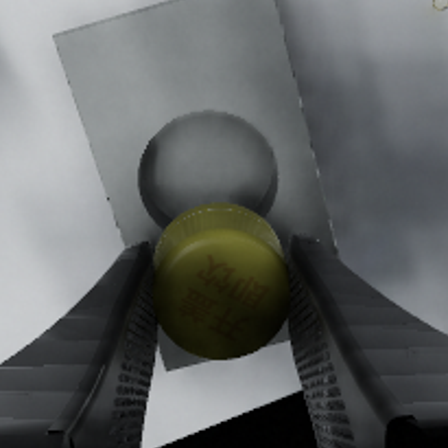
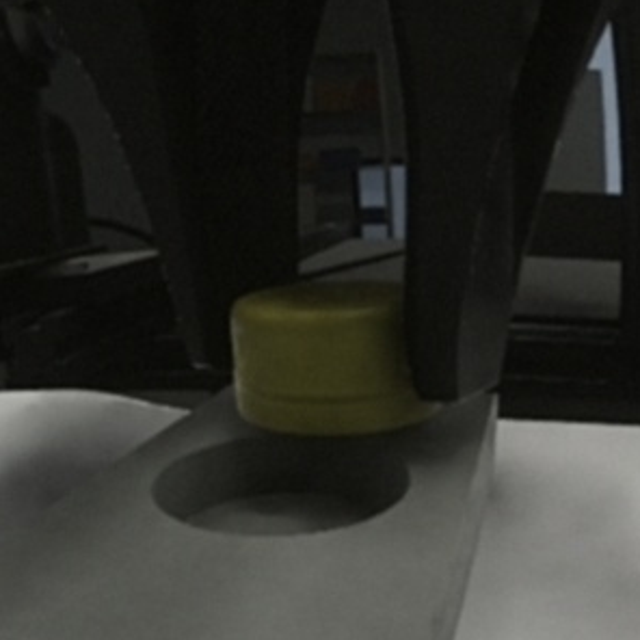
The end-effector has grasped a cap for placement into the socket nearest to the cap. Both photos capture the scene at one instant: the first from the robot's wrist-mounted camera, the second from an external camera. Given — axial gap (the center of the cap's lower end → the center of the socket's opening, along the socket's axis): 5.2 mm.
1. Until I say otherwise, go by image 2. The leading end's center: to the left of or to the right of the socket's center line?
right

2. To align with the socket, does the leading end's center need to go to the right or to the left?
left

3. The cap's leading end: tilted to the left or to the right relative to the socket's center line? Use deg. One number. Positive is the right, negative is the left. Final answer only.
1.5

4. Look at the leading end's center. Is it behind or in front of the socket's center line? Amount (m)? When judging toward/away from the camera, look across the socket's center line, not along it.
0.0173 m behind

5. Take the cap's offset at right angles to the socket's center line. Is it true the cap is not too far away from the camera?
No
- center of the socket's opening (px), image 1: (208, 179)
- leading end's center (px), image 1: (218, 263)
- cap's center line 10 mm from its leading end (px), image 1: (220, 284)
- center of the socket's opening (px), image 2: (280, 477)
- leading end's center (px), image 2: (340, 400)
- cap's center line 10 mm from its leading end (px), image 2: (336, 336)
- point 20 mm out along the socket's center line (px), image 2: (271, 327)
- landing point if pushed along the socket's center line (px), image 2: (341, 432)
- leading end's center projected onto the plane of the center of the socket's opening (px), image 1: (217, 253)

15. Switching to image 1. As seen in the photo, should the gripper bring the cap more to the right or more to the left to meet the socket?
It should bring it more to the left.

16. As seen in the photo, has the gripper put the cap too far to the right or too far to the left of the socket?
It has put it too far to the right.
